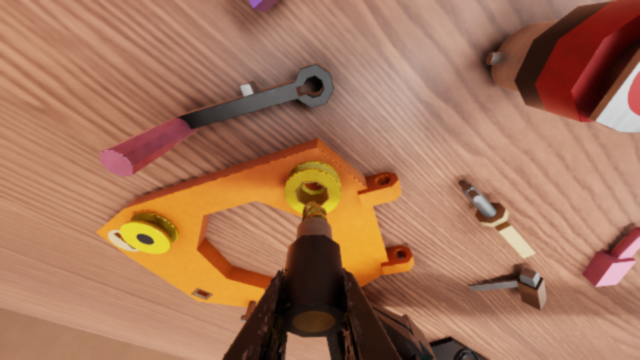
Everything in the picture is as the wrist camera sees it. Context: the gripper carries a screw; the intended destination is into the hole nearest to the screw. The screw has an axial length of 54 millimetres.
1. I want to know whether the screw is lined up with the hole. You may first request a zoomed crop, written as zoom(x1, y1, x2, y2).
zoom(240, 160, 390, 310)
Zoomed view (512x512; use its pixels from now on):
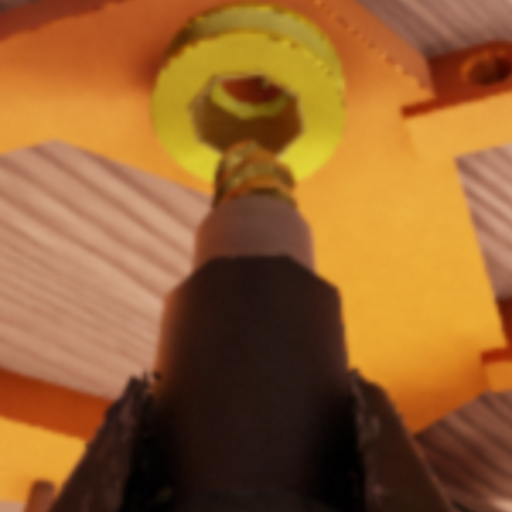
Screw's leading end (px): [254, 166]
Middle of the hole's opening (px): [247, 120]
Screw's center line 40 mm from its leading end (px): [253, 410]
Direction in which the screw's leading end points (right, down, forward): [-0.02, -0.52, 0.85]
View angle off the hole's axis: 38°
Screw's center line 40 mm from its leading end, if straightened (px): [231, 418]
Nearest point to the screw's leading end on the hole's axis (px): [240, 177]
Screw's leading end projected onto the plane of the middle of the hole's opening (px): [259, 110]
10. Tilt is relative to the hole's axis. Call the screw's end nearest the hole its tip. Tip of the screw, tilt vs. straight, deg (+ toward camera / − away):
-2°
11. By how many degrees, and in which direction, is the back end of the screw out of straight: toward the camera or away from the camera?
2°, toward the camera
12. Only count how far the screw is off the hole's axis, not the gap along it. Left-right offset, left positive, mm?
-1.9 mm
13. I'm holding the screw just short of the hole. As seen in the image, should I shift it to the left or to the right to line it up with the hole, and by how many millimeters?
To the left, 1.9 mm
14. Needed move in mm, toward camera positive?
-2.4 mm
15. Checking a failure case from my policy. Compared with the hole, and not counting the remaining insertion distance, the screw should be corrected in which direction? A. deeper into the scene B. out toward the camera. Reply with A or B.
A
